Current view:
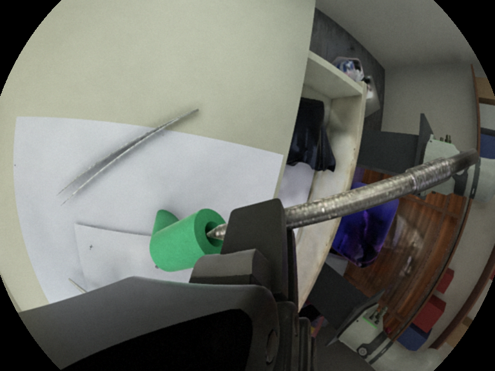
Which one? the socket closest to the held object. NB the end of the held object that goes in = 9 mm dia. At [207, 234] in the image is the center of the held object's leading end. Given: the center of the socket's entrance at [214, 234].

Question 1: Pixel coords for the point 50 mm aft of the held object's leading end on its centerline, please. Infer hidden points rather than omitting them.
[313, 212]
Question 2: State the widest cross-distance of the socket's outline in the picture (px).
27 px
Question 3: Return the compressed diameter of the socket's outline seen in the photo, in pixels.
17 px
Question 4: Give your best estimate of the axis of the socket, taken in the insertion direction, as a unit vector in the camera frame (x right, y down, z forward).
[-0.82, 0.42, 0.39]
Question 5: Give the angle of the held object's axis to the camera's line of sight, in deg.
56 degrees
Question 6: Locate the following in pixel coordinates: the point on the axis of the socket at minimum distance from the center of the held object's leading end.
[218, 232]
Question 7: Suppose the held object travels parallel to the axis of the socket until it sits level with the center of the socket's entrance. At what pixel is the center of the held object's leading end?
[203, 236]
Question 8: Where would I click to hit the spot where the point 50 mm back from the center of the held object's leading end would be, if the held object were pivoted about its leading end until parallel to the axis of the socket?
[305, 193]
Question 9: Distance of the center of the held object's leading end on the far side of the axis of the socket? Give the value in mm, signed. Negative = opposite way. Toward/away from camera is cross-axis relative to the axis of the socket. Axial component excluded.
-8.9
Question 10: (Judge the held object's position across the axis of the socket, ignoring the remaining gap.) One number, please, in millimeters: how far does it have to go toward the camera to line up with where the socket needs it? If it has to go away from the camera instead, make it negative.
-8.9 mm
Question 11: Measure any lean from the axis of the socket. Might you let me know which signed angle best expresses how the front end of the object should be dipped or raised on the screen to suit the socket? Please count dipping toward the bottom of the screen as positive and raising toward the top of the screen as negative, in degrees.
+9°
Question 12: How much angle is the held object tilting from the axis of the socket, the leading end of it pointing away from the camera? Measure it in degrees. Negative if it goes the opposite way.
-7
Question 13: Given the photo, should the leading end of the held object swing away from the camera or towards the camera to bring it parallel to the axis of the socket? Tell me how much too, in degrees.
Away, 7 degrees
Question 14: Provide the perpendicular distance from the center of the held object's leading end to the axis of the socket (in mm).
9.0 mm
